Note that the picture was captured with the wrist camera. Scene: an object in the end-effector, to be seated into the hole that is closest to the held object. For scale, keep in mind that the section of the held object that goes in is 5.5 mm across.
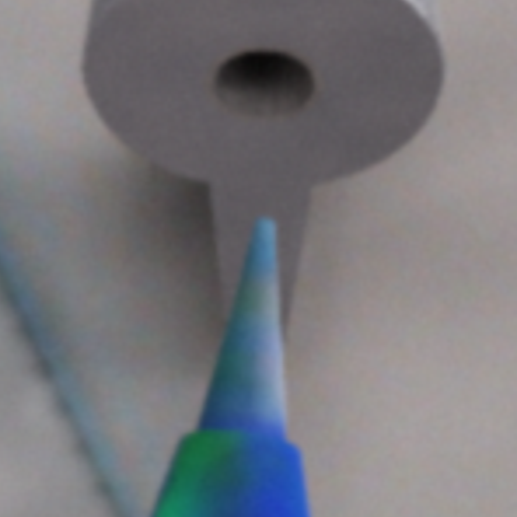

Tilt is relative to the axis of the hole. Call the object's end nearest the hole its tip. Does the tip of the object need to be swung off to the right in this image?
No.
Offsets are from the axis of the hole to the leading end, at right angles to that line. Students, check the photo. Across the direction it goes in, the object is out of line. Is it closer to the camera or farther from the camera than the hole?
Farther
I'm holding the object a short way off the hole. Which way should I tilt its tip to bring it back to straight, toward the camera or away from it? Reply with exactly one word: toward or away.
away
